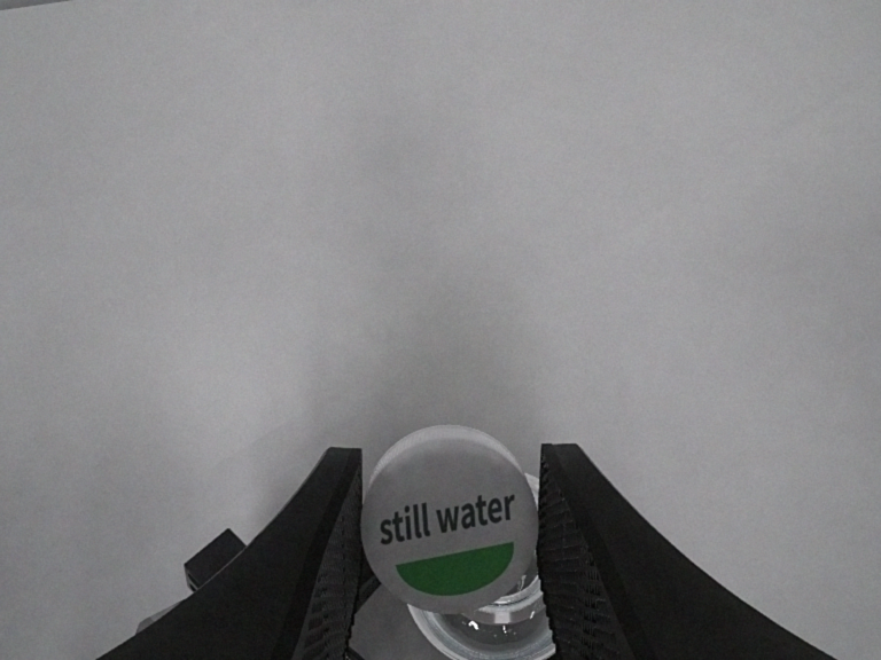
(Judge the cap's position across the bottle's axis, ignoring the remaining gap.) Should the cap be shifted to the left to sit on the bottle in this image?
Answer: No
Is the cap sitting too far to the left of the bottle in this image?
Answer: Yes
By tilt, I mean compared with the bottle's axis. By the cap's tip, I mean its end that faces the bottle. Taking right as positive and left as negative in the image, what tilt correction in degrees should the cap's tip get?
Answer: 4.8°
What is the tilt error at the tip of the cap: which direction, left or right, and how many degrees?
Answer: Left, 4.8°
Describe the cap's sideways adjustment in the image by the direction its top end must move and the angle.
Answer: Left, 4.8°
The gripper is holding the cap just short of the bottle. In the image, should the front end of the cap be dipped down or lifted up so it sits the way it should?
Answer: down
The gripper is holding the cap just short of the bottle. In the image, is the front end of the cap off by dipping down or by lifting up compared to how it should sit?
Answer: up
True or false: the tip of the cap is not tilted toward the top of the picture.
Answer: False
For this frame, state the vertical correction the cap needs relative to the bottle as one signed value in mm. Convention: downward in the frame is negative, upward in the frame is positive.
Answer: -5 mm
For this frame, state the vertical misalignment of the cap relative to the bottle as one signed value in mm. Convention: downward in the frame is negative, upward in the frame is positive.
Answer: +5 mm
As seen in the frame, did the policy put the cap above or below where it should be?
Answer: Above
